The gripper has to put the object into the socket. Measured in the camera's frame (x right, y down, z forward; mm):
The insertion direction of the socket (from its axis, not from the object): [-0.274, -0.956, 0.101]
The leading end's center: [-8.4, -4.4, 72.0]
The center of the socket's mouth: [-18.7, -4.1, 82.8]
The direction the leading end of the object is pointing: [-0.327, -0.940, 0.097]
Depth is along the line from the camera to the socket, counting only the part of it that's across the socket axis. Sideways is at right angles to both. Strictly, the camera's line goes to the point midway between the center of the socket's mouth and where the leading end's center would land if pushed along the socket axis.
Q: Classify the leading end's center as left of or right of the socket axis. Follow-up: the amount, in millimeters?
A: right, 8 mm
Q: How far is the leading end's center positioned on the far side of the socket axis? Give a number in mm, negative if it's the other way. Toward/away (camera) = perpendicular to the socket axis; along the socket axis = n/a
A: -12
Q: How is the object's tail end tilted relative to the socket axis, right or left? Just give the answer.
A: right
